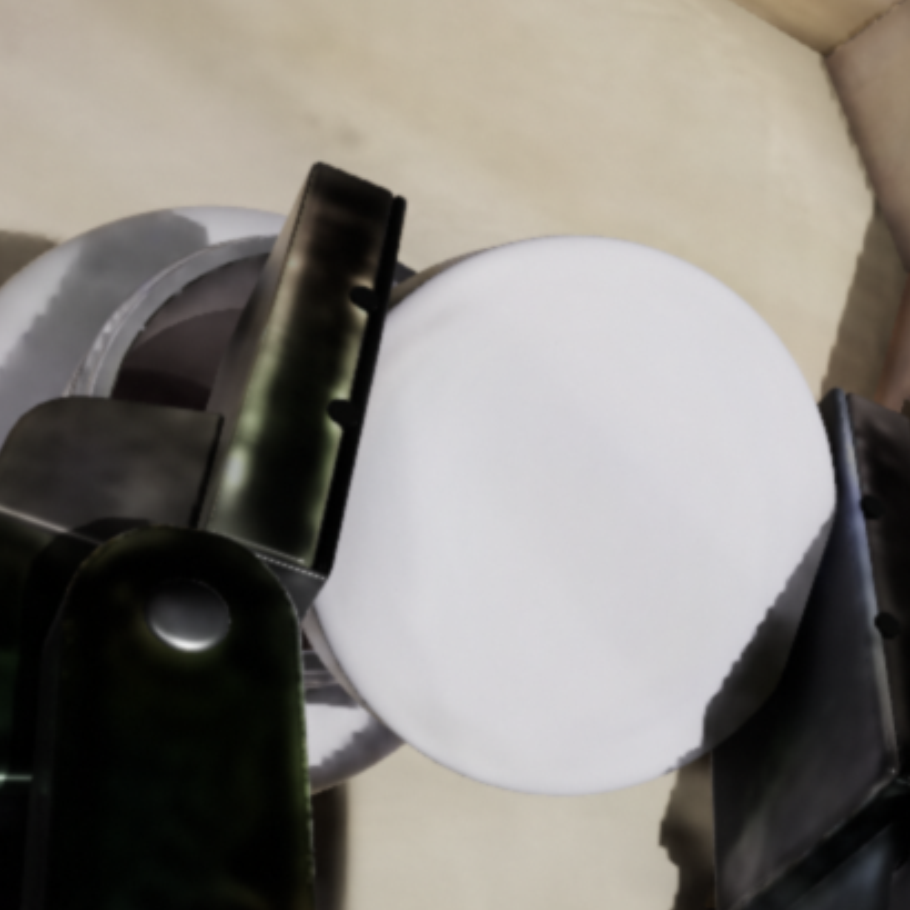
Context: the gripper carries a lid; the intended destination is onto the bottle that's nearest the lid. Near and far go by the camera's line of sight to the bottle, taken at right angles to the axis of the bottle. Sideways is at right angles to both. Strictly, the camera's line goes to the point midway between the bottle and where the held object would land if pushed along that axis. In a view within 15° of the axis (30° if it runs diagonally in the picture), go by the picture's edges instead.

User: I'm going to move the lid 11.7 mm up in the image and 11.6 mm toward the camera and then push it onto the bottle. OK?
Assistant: Not yet. Swing the lid's rear end 7 deg up in the image and 12 deg away from the camera, pivoting on its leading end. Then make that move, and guide it straight on.

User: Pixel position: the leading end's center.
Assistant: (540, 505)

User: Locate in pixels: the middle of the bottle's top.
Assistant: (315, 446)

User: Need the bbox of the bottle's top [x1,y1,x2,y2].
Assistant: [80, 232, 524, 673]

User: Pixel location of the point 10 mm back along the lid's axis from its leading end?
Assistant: (579, 513)

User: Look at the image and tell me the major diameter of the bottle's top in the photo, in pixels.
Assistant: 453 px

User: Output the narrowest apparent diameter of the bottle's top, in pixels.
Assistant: 428 px

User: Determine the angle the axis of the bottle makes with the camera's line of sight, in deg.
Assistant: 18 deg

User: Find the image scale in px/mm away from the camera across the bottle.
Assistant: 12.4

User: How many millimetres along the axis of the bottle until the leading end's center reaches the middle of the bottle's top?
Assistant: 7.3 mm

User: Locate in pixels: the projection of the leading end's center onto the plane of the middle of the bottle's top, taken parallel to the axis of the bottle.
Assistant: (504, 518)

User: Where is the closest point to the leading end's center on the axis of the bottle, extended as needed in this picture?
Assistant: (342, 428)

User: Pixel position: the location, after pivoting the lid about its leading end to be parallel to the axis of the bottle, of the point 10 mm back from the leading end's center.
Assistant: (595, 484)
